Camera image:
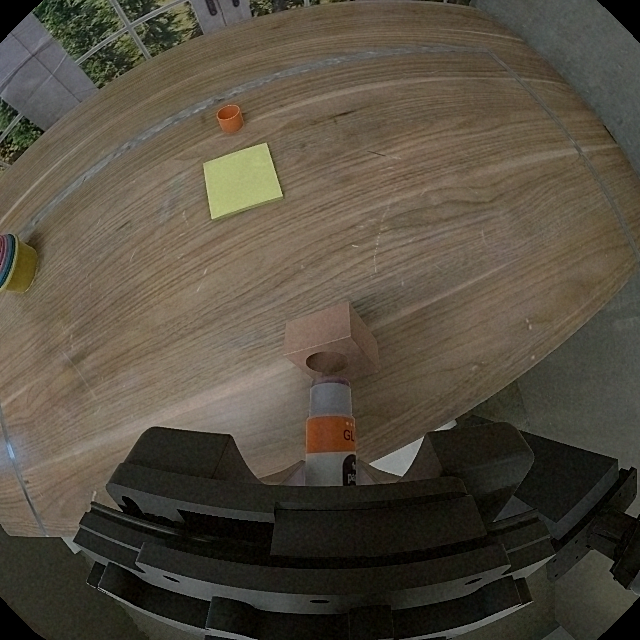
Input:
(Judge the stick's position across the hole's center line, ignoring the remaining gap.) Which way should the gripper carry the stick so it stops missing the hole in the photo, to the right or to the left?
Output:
It should carry it to the left.

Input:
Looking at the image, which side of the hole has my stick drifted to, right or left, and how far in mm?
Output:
Right, 2 mm

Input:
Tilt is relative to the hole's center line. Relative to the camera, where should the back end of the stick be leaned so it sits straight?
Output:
Toward the camera

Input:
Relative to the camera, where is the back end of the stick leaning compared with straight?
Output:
Away from the camera

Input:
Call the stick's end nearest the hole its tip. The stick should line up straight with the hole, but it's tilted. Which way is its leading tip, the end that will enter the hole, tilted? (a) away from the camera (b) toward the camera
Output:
b
